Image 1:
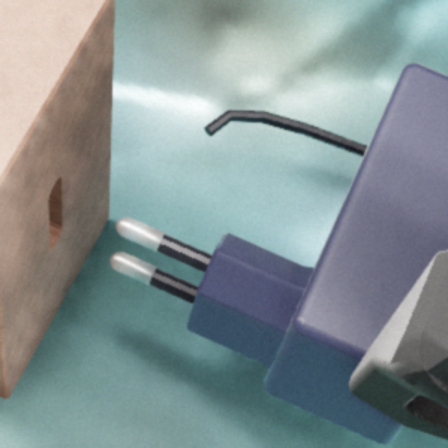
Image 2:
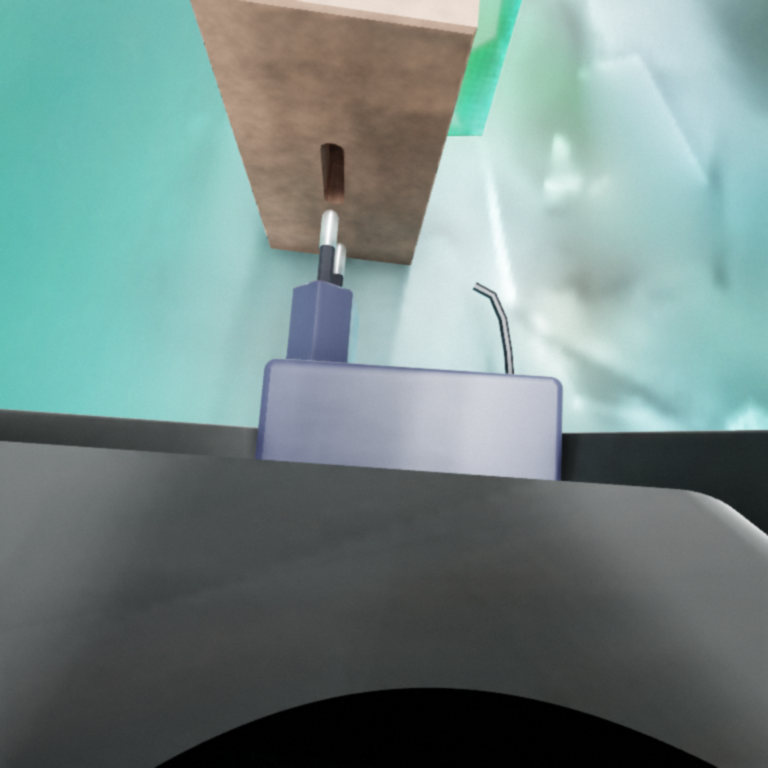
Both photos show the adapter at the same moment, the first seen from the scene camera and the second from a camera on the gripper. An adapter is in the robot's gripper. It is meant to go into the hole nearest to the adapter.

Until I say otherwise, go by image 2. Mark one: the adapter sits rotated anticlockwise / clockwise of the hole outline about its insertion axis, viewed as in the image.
anticlockwise
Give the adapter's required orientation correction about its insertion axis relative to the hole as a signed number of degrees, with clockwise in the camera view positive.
5°
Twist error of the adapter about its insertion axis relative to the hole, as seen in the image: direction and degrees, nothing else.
counterclockwise 5°
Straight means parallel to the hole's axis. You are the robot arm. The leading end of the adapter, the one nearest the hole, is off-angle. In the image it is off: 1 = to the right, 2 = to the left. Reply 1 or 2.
2
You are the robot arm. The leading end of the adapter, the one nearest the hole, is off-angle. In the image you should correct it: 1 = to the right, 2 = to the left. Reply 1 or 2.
1
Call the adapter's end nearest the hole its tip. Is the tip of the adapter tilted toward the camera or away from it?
toward
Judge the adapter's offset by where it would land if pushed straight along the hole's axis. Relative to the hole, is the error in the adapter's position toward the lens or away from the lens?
Away from the lens
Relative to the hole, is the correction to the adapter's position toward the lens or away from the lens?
Toward the lens
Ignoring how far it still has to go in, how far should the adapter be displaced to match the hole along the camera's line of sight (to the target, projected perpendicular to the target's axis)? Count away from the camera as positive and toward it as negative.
-4.0 mm
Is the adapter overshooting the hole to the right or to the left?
right
